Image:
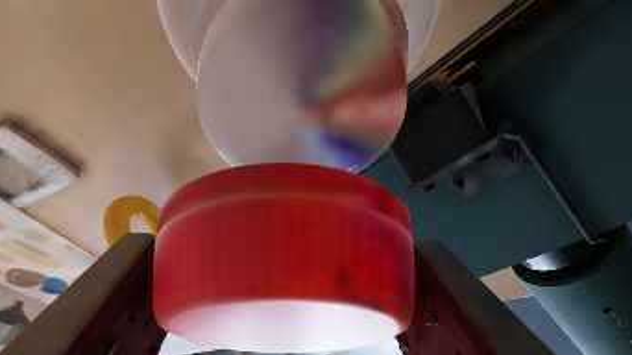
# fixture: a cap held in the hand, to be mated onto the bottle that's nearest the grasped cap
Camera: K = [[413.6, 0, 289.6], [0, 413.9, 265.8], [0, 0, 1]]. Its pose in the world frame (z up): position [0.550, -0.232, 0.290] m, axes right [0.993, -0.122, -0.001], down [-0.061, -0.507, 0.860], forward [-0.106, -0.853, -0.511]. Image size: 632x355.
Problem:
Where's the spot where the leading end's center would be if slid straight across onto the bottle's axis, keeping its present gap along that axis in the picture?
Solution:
(302, 197)
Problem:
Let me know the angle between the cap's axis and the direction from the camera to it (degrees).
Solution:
64 degrees
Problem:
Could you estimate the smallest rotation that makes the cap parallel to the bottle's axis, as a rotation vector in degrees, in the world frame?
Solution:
[-9, 1, 0]
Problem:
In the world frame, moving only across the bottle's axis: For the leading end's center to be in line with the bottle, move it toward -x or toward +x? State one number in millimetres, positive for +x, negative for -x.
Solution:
3.9
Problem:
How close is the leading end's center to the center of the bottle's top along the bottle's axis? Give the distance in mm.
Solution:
17.8 mm
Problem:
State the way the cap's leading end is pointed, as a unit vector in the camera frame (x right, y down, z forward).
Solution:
[0.01, -0.93, 0.37]
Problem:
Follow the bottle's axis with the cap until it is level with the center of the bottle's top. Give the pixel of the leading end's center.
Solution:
(285, 157)
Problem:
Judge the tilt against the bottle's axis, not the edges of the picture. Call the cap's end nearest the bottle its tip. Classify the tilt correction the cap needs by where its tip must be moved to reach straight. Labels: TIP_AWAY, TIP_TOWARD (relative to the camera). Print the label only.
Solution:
TIP_AWAY
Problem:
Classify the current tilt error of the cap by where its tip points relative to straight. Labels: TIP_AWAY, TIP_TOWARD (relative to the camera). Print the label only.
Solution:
TIP_TOWARD
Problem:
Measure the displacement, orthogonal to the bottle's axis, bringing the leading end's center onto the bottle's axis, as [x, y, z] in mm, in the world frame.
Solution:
[3.9, 9.0, 0.0]
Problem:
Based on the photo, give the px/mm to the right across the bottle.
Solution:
5.8
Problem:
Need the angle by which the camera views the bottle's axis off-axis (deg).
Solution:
40 degrees
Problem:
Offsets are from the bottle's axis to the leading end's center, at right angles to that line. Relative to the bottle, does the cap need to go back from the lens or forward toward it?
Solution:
Forward toward the lens, 9.4 mm.
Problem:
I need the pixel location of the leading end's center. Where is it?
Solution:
(285, 233)
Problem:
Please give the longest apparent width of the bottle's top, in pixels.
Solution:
212 px
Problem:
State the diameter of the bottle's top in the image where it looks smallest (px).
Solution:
177 px
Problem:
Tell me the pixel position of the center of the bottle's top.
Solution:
(301, 117)
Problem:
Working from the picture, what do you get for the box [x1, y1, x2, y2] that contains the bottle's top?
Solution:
[194, 8, 407, 187]
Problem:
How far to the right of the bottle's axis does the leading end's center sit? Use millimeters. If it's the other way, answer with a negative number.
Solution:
-2.9
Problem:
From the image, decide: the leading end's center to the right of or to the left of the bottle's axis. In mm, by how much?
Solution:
left, 2.9 mm
